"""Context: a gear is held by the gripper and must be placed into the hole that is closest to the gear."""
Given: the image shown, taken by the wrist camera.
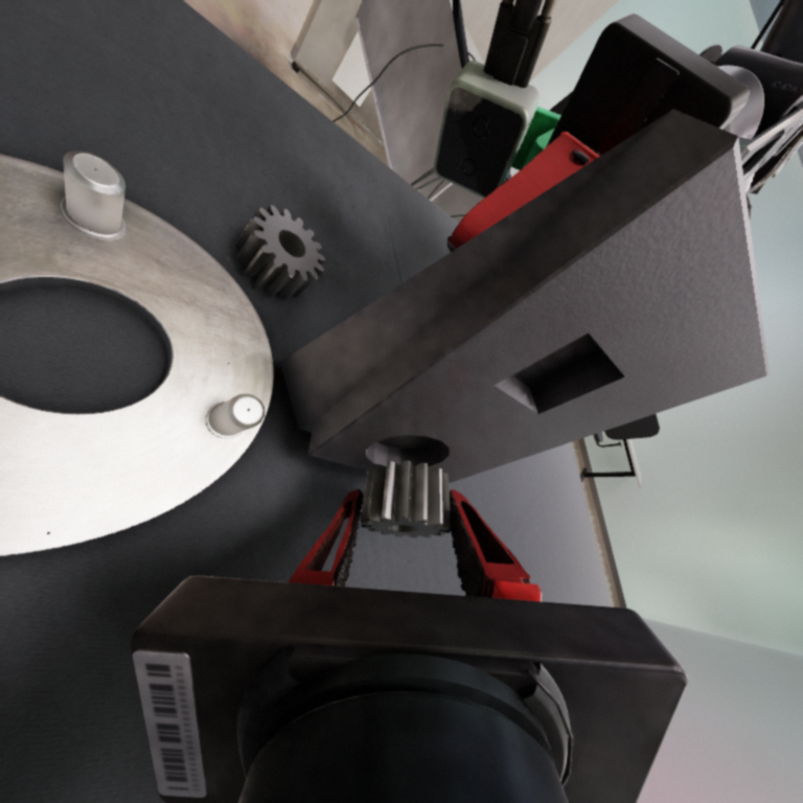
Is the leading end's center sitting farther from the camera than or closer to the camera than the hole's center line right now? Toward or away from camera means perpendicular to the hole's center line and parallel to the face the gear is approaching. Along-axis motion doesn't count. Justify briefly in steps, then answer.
Leading end at (407, 476), hole at (407, 454)
Gap along the axis ≈ 9.3 mm
Pushed straight in, it lands at (407, 459)
Its miss has a component of 5.5 px farther from the camera
Scale that way ≈ 0.74 px/mm
Offset = 5.5 / 0.74 = 7.4 mm
Final answer: farther
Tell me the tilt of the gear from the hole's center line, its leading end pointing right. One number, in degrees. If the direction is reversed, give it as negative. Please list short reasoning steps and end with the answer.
Leading end at (407, 476)
20 mm back along its center line: (405, 517)
If it were straight, that would be at (409, 517)
The difference has a component of 3.3 px left
At about 2.08 px/mm, that's 3.3 / 2.08 = 1.6 mm
Its tail end leans asin(1.6 / 20) = 5° that way, so its leading end points right
Final answer: 5
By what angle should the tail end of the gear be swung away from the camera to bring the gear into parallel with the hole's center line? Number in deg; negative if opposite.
2
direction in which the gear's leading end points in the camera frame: [0.06, -0.81, 0.58]
